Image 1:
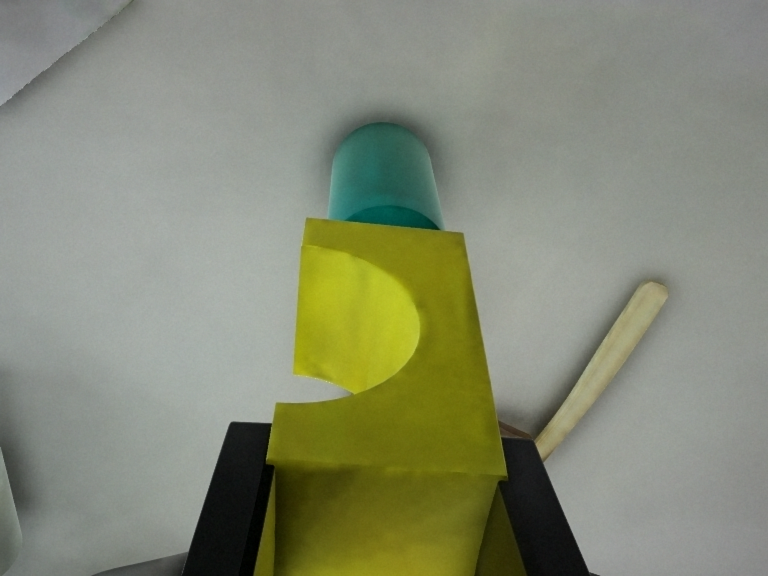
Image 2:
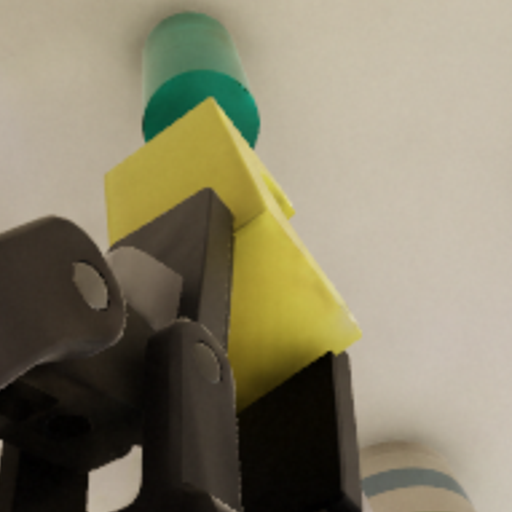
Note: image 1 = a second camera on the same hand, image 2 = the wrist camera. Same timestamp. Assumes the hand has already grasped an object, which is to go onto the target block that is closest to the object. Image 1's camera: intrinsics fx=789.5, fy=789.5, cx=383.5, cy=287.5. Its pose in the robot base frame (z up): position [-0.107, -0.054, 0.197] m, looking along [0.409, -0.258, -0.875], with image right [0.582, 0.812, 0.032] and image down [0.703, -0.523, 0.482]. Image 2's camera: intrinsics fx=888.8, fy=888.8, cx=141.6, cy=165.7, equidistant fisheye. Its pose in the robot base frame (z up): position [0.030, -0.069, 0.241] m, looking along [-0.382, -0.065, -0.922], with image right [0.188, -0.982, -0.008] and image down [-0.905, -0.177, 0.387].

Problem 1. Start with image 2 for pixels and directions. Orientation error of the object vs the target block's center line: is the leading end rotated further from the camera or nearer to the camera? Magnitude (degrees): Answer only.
further, 1°

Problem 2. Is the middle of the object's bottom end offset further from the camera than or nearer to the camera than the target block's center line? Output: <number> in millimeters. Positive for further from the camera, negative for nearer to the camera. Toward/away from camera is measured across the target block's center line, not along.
5.5

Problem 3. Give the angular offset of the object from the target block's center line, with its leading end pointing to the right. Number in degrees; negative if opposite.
-5

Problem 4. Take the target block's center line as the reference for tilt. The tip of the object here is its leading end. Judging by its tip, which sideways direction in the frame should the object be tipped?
Right

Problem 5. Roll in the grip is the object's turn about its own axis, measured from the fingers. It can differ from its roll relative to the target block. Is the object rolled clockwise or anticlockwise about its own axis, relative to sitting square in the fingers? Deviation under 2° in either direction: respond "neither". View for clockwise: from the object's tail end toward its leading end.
neither

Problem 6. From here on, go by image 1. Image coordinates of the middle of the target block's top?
[387, 265]

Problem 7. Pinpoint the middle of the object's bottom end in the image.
[377, 290]

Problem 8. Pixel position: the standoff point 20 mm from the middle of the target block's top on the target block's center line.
[391, 312]

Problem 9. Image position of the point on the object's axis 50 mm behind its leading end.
[376, 487]

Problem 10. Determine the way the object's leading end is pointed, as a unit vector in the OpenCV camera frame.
[0.00, -0.55, 0.83]

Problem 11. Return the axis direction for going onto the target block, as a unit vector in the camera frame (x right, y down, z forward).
[-0.03, -0.48, 0.88]

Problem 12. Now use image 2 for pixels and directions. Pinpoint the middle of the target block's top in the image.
[201, 127]

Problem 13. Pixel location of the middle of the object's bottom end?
[196, 185]

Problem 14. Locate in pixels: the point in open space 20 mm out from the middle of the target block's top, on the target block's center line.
[206, 158]

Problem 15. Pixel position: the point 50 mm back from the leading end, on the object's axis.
[232, 296]

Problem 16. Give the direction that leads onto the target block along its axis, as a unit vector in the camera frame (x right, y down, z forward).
[0.01, -0.39, 0.92]

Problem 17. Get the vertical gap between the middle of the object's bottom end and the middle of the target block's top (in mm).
21.1 mm

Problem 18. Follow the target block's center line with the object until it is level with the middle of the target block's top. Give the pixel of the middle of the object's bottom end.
[191, 150]

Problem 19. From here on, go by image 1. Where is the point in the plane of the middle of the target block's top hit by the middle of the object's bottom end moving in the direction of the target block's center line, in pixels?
[374, 242]

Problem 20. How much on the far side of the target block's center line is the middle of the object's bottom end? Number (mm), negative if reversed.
-5.8

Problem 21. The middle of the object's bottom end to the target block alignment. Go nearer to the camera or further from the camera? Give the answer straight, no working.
further

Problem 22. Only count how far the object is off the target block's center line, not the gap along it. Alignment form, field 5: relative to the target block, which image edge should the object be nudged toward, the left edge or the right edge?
Right edge
